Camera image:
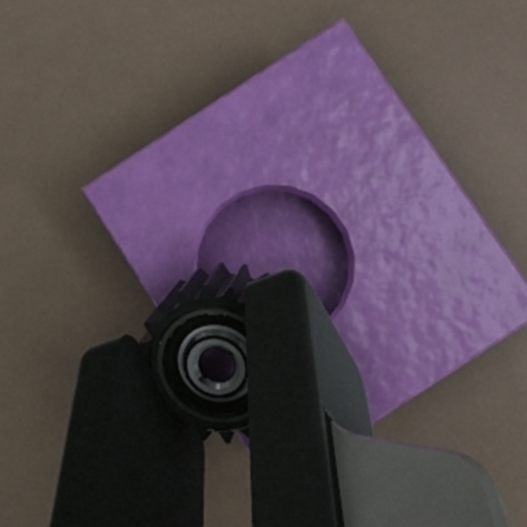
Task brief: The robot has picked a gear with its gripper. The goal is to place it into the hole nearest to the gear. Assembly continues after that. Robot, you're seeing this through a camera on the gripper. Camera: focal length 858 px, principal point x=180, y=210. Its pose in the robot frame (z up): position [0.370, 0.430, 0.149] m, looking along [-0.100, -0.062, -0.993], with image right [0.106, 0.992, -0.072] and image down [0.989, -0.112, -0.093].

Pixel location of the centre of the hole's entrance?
x=274, y=264

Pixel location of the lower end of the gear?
x=232, y=334

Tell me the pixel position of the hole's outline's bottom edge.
x=274, y=345

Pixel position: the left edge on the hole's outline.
x=193, y=264

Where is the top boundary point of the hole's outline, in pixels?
x=273, y=184

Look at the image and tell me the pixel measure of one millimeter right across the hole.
7.3

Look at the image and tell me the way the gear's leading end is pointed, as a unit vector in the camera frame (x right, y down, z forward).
[0.24, -0.21, 0.95]

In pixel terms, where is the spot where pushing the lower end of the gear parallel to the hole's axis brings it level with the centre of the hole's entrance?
x=233, y=332

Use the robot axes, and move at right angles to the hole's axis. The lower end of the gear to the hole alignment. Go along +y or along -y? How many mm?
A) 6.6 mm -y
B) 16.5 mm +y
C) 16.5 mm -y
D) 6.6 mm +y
D

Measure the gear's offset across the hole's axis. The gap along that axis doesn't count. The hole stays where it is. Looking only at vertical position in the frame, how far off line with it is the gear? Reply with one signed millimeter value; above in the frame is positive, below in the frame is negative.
-9.3 mm

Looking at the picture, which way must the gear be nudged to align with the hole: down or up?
Up

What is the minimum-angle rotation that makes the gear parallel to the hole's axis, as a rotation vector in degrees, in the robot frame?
[-12, -16, 0]

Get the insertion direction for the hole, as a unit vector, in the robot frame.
[0.00, 0.00, -1.00]

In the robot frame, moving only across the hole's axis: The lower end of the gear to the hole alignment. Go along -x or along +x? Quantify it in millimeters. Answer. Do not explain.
8.7 mm -x

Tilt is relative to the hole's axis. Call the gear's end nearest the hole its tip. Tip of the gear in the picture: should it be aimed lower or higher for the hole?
lower

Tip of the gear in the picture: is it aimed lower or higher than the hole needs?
higher

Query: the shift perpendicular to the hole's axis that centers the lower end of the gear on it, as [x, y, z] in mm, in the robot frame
[-8.7, 6.6, 0.0]

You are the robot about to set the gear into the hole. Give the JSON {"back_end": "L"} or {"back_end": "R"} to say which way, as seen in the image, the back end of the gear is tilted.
{"back_end": "L"}

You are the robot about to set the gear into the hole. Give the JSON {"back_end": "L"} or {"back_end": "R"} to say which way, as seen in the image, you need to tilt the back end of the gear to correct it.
{"back_end": "R"}
